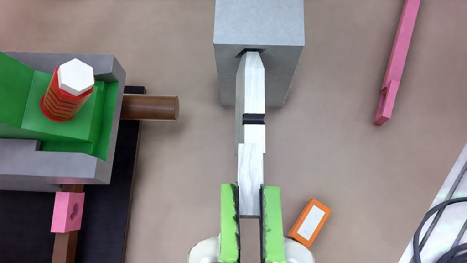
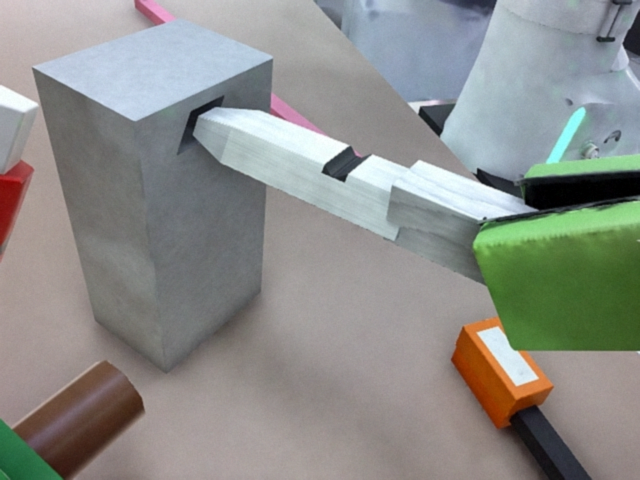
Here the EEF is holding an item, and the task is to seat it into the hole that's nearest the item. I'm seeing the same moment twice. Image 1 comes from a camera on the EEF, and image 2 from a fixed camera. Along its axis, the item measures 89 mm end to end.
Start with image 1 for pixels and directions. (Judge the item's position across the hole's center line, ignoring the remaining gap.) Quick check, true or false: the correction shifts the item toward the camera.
False
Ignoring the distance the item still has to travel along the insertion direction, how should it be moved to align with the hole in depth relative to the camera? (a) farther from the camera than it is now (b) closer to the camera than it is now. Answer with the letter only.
a
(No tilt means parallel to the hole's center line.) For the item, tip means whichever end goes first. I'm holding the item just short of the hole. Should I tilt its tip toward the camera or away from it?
Toward the camera.
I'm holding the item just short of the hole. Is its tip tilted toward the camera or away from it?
Away from the camera.
